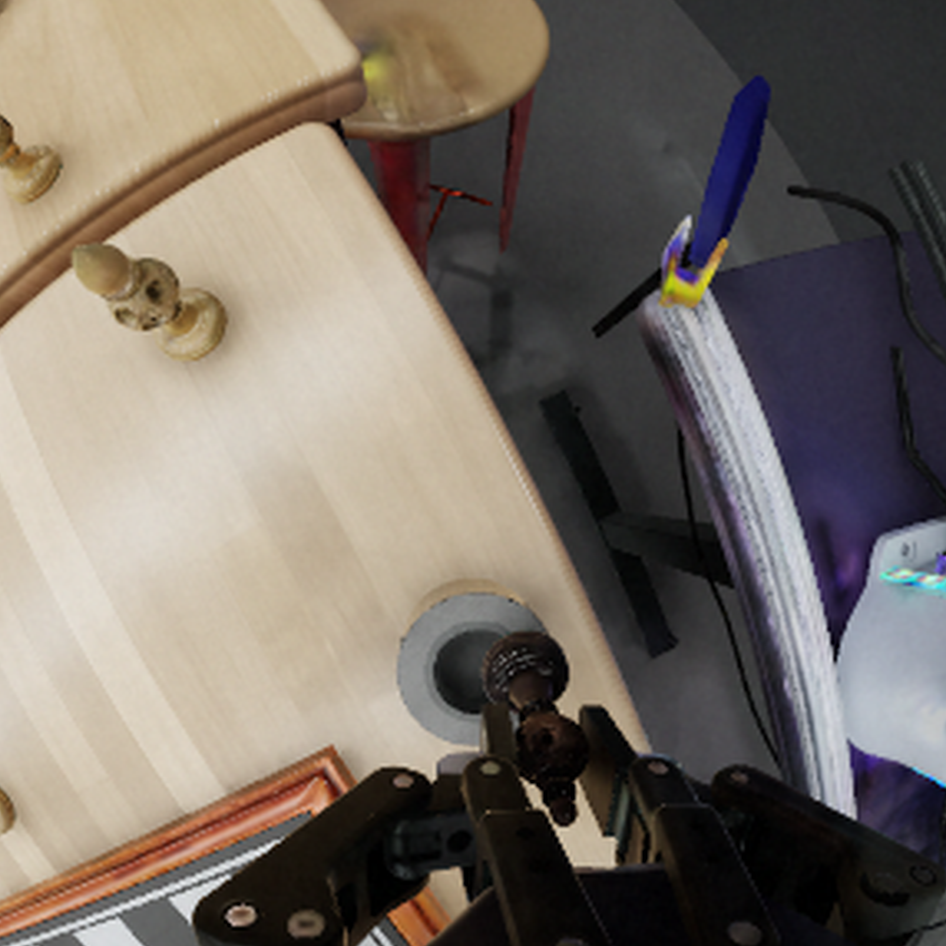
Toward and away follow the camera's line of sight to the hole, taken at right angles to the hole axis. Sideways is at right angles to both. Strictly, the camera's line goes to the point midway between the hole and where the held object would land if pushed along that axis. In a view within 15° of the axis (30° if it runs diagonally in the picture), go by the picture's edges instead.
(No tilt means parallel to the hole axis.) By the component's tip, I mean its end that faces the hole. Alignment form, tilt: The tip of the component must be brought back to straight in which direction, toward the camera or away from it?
The tip must be brought back 15.8° away from the camera.
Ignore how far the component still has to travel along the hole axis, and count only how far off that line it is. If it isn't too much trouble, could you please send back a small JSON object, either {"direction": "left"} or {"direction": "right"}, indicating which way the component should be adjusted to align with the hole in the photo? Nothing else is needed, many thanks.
{"direction": "left"}
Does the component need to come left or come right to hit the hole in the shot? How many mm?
Left, 15 mm
